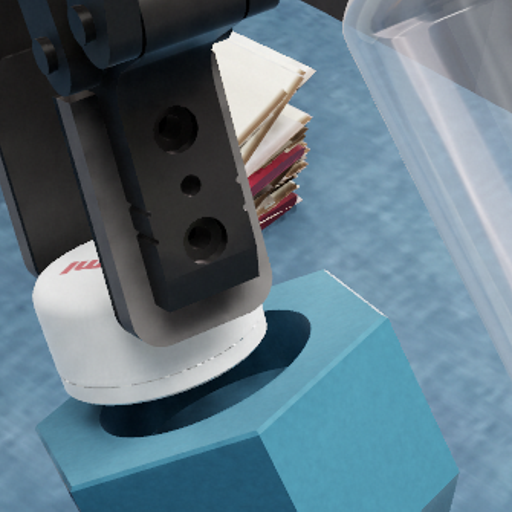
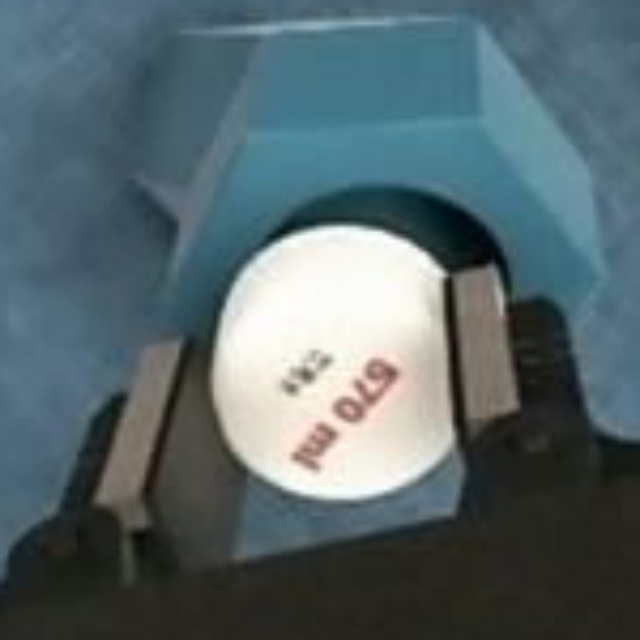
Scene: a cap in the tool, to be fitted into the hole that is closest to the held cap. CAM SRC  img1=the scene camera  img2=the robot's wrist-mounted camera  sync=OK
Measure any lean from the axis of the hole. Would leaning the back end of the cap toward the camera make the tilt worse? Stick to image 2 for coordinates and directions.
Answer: Yes

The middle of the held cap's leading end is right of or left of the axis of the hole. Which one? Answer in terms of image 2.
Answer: left

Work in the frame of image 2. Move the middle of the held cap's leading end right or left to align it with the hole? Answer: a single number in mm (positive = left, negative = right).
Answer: -4.7

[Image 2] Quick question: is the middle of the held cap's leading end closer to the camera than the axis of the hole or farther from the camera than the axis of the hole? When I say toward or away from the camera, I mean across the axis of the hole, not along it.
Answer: farther

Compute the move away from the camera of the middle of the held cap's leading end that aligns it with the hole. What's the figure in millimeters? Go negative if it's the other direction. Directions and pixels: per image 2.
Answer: -4.5
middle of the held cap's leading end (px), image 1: (165, 357)
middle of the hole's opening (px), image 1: (204, 371)
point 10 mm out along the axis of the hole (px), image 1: (175, 315)
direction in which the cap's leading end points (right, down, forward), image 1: [0.28, 0.91, 0.32]
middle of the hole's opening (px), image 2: (381, 292)
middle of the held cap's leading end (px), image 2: (344, 331)
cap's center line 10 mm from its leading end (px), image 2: (341, 371)
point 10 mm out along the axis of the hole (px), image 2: (379, 340)
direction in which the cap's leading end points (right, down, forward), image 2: [0.01, -0.45, 0.89]
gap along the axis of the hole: 3.0 mm
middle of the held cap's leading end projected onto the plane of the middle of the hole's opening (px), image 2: (345, 317)
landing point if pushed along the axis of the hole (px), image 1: (174, 374)
